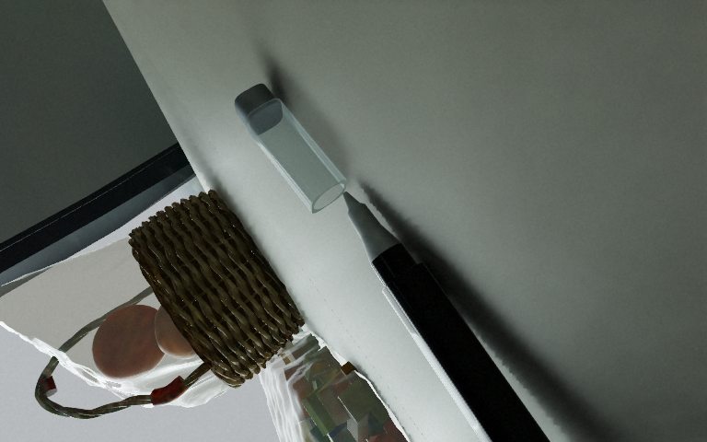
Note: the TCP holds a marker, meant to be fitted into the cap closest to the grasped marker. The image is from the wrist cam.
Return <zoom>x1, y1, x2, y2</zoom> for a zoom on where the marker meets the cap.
<zoom>260, 130, 430, 300</zoom>
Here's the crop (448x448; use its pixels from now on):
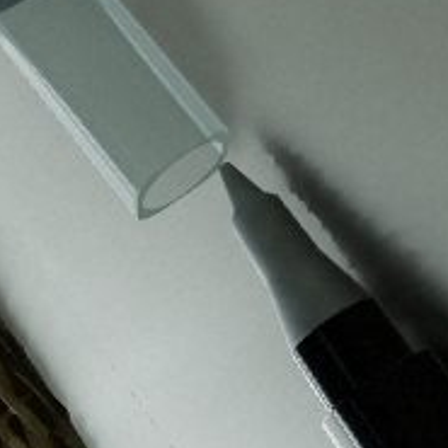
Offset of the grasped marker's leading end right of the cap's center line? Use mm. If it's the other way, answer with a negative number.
3.4
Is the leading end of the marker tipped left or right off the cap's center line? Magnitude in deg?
4.9° right
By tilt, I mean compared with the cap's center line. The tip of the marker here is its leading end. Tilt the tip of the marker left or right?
Left
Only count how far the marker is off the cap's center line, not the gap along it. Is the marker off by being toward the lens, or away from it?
Toward the lens, 1.7 mm.
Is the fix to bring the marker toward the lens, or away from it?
Away from the lens, 1.7 mm.
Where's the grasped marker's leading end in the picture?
(221, 162)
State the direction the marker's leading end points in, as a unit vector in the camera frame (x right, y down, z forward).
[-0.54, -0.80, 0.27]
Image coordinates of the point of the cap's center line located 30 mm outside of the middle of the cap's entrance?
(399, 443)
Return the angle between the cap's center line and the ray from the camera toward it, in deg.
72.0
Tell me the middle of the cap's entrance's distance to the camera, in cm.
10.0 cm
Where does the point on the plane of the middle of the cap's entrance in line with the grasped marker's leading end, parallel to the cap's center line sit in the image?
(208, 147)
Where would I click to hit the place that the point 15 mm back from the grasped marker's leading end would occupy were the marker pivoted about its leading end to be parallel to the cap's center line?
(329, 294)
